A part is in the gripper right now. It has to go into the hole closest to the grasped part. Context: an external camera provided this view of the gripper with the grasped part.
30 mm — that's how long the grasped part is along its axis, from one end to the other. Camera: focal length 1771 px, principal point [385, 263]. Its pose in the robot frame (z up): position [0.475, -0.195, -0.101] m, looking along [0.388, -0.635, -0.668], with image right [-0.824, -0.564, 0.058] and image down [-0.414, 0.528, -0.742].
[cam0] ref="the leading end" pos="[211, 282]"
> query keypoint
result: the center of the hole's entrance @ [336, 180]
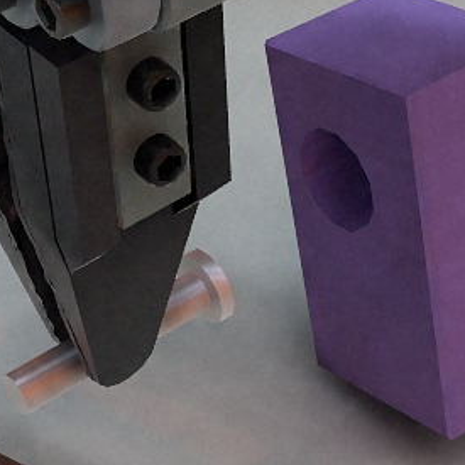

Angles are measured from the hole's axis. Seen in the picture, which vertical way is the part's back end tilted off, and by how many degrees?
Down, 2°
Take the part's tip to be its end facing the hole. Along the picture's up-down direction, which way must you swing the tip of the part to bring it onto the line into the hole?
Downward
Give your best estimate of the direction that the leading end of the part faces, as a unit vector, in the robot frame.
[-0.24, -0.97, 0.05]
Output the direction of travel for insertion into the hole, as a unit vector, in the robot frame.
[-0.24, -0.97, 0.00]
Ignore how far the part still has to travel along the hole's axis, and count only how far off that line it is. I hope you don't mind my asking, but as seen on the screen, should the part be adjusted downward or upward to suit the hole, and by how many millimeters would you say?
Upward, 4 mm
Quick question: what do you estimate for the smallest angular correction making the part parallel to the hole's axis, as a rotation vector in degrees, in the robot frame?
[3, -1, 0]
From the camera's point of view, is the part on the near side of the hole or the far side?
The near side.
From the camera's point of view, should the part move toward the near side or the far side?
Toward the far side.
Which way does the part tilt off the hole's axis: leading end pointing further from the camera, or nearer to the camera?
nearer
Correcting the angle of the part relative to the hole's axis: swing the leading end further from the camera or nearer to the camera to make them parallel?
further
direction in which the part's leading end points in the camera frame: [0.75, -0.45, 0.49]
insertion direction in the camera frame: [0.75, -0.41, 0.52]
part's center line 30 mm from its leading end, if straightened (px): [13, 386]
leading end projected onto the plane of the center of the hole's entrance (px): [366, 201]
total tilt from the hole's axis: 3°
